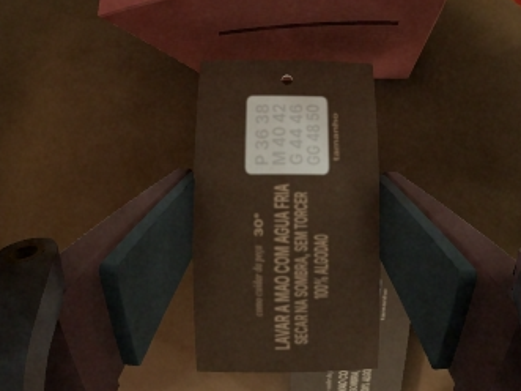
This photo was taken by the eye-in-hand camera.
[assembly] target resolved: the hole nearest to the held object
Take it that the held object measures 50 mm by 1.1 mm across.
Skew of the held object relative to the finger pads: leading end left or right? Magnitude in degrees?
Left, 1°
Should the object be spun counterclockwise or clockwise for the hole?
Counterclockwise
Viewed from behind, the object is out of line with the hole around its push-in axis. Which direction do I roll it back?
Counterclockwise
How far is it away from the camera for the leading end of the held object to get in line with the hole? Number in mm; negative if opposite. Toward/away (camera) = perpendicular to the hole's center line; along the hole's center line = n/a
-6
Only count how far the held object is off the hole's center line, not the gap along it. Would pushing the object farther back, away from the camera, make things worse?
Yes
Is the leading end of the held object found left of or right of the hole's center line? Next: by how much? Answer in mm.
Left, 5 mm
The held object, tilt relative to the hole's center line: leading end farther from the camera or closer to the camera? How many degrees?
Farther, 10°
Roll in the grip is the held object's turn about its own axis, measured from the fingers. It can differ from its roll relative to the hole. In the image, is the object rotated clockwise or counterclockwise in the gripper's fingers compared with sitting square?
clockwise
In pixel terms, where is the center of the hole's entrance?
(304, 25)
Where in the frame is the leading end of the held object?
(287, 60)
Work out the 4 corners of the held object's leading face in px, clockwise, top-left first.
(200, 61), (372, 63), (371, 65), (201, 63)
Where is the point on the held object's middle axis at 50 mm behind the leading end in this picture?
(287, 236)
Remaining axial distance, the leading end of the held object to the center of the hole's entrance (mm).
9 mm
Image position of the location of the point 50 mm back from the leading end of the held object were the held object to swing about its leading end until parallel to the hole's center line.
(288, 233)
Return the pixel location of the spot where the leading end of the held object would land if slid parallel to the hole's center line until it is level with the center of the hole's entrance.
(286, 32)
